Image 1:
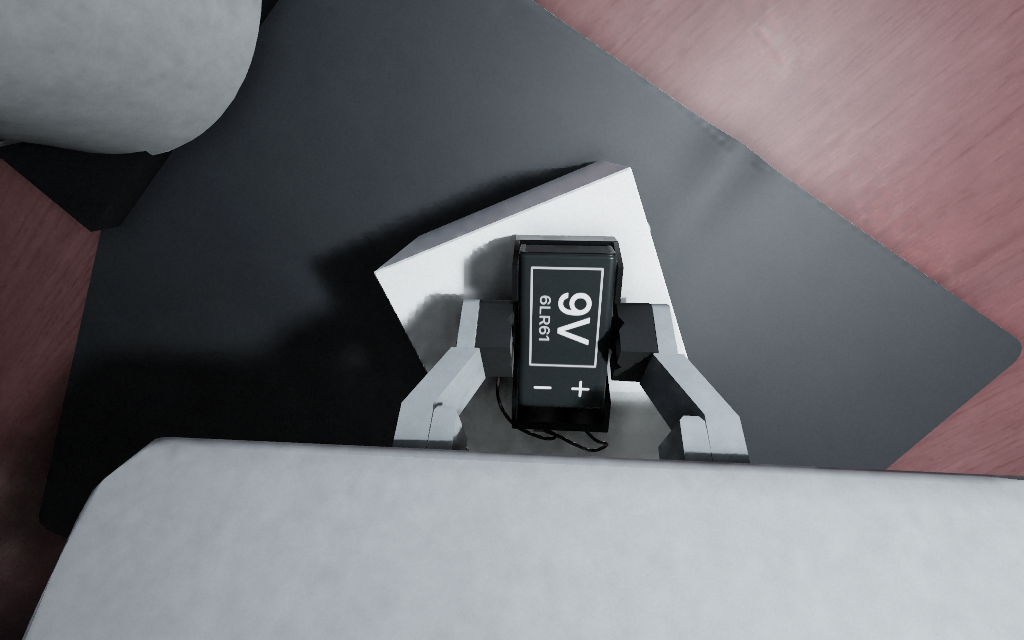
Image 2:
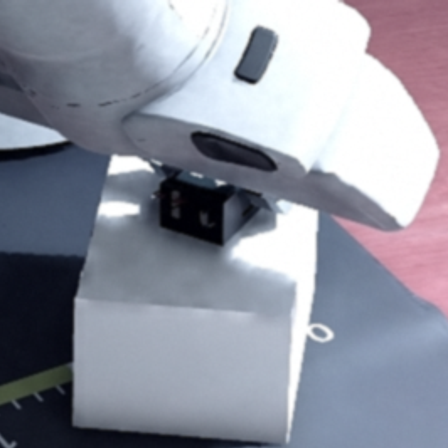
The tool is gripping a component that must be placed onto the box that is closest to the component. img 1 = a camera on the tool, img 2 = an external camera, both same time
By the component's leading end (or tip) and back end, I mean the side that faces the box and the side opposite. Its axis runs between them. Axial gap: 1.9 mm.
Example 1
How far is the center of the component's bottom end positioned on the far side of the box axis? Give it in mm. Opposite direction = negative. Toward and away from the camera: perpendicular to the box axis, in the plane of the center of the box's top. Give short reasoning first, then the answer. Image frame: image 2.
Image 2: leading end at (225, 203), box at (199, 229)
Image 1: leading end at (561, 321), box at (555, 370)
Let g be the gap along the axis, d the offset away from image 2's camera, and s the offset to the right in image 2
s ≈ 9.9 mm
In image 2 it looks 10.6 mm out along the axis: 0.82 g + 0.57 d = 10.6
In image 1 it looks -15.4 mm out along the axis: 0.47 g - 0.81 d - 0.34 s = -15.4
Solving: g = 1.9 mm, d = 15.9 mm
=> 15.9

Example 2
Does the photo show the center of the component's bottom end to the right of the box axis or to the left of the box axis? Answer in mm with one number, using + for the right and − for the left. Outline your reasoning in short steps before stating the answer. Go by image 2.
Leading end at (225, 203), box at (199, 229)
Gap along the axis ≈ 1.9 mm
Pushed straight on, it lands at (225, 207)
Its miss has a component of 24.9 px to the right
Scale that way ≈ 2.52 px/mm
Offset = 24.9 / 2.52 = 9.9 mm
=> 9.9

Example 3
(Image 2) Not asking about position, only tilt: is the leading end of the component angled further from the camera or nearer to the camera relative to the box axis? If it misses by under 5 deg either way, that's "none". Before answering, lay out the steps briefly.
If it were straight, the component would be seen about 56° from end-on
It's seen about 57° from end-on
Its back end leans 57 - 56 = 1° further from the camera, so its leading end points nearer to the camera
=> none

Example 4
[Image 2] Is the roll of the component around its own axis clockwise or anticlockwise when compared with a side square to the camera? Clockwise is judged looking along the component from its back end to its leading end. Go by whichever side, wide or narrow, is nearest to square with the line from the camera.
clockwise
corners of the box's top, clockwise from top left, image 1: (371, 272), (631, 165), (718, 456), (501, 515)
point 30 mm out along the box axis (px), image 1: (559, 421)
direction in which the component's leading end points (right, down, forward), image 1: [0.07, -0.36, 0.93]
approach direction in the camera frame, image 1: [0.06, -0.37, 0.93]
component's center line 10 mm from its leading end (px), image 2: (225, 182)
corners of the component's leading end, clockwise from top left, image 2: (159, 227), (227, 161), (289, 180), (223, 247)
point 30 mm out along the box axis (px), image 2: (200, 167)
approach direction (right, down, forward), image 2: [0.00, 0.81, 0.58]
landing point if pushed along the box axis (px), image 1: (560, 319)

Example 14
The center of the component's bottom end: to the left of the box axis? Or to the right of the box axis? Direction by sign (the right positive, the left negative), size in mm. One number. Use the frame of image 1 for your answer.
3.4
